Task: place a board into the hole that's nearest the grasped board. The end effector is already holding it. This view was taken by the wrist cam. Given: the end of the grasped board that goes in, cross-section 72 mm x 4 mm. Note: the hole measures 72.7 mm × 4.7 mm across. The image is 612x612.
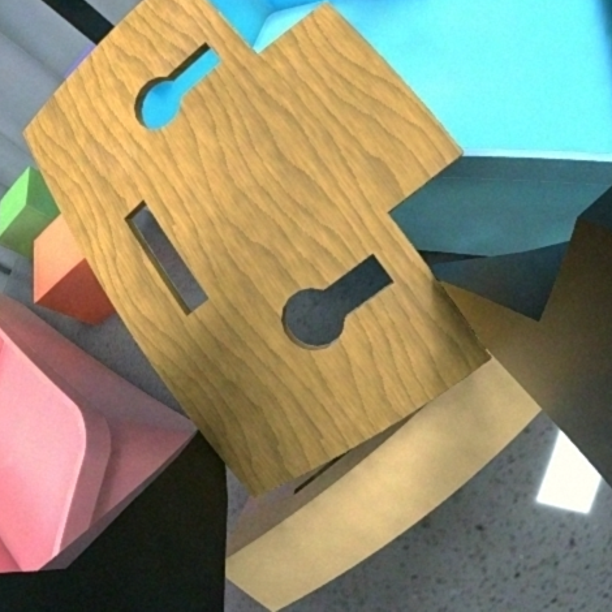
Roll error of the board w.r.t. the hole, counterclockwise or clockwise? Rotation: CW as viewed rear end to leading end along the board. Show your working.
Across its leading end, its midline runs from x=256, y=494 to x=489, y=356
Matched to the hole, that would run from x=252, y=503 to x=484, y=352
So it's rolled about 7° clockwise
Answer: clockwise
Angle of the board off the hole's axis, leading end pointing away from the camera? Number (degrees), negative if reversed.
2
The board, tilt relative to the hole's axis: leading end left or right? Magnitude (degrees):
left, 8 degrees
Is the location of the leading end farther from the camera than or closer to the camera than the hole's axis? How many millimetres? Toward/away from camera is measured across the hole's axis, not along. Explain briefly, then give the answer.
Leading end at x=365, y=438, hole at x=373, y=427
Gap along the axis ≈ 9.8 mm
Pushed straight in, it lands at x=391, y=462
Its miss has a component of 36.8 px closer to the camera
Scale that way ≈ 1.16 px/mm
Offset = 36.8 / 1.16 = 31.7 mm
Answer: closer, 31.7 mm
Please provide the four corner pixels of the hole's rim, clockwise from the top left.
x=294, y=489, x=454, y=347, x=458, y=350, x=293, y=495
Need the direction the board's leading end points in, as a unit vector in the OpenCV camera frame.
[0.59, 0.80, -0.13]
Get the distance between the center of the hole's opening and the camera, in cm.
14.2 cm
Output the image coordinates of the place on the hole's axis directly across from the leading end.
x=352, y=408
